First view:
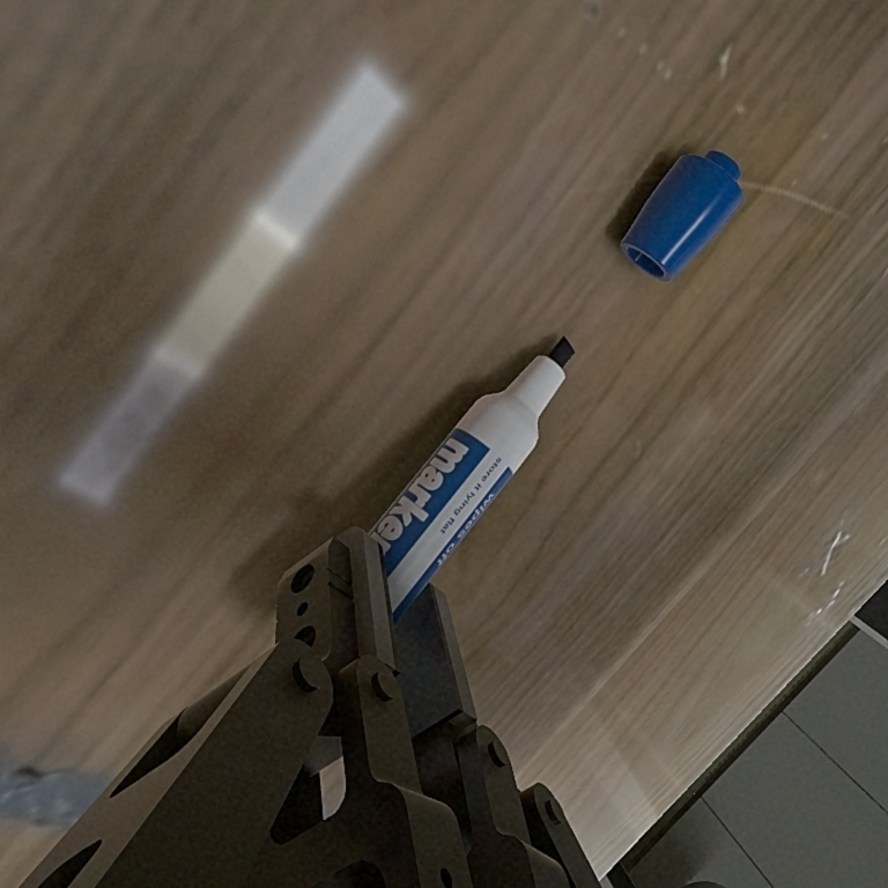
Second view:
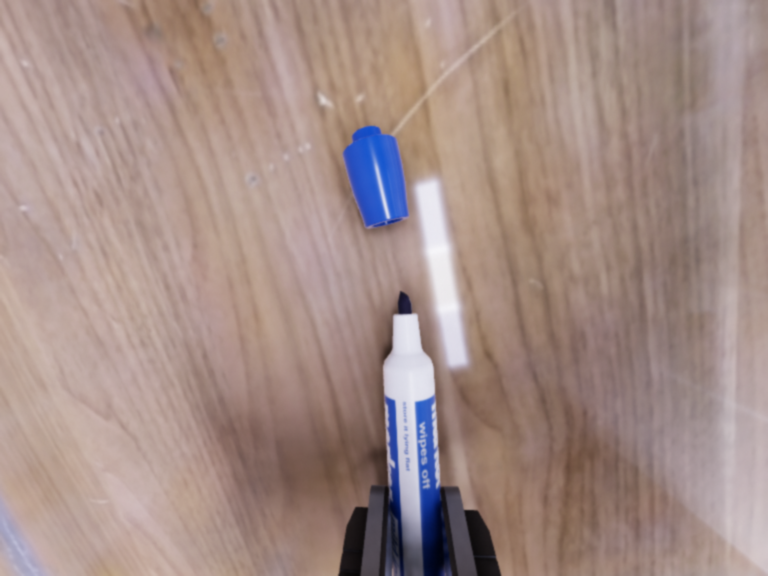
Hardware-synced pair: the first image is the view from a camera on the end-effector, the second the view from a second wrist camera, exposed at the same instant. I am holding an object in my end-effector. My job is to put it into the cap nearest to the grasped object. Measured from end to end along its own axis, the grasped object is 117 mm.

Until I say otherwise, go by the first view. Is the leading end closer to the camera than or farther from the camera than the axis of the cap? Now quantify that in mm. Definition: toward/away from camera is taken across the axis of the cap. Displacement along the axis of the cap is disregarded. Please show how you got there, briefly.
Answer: The first view: leading end at (569, 338), cap at (645, 262)
The second view: leading end at (402, 290), cap at (387, 222)
Let g be the gap along the axis, d the offset away from the first view's camera, and s the offset to the right in the first view
s ≈ -3.0 mm
In the first view it looks 24.7 mm out along the axis: 0.97 g + 0.25 d = 24.7
In the second view it looks -0.3 mm across the axis (right is positive): 0.62 d + 0.78 s = -0.3
Solving: g = 24.6 mm, d = 3.3 mm
Final answer: Farther, 3.3 mm
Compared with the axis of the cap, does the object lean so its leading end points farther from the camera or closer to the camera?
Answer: Farther
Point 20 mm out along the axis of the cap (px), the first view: (591, 329)
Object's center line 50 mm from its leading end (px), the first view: (444, 493)
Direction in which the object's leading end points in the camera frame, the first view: [0.62, -0.77, 0.15]
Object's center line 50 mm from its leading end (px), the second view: (409, 428)
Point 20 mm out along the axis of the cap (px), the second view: (400, 280)
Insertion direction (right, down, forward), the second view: [-0.24, -0.96, -0.16]
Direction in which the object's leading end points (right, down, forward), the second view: [-0.05, -1.00, 0.05]
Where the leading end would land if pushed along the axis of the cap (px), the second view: (386, 224)
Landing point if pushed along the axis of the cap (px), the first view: (633, 257)
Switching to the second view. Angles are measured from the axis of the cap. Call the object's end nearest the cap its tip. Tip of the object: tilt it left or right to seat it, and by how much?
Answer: Left by 10°
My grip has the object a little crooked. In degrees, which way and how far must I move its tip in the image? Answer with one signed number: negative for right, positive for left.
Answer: 10°
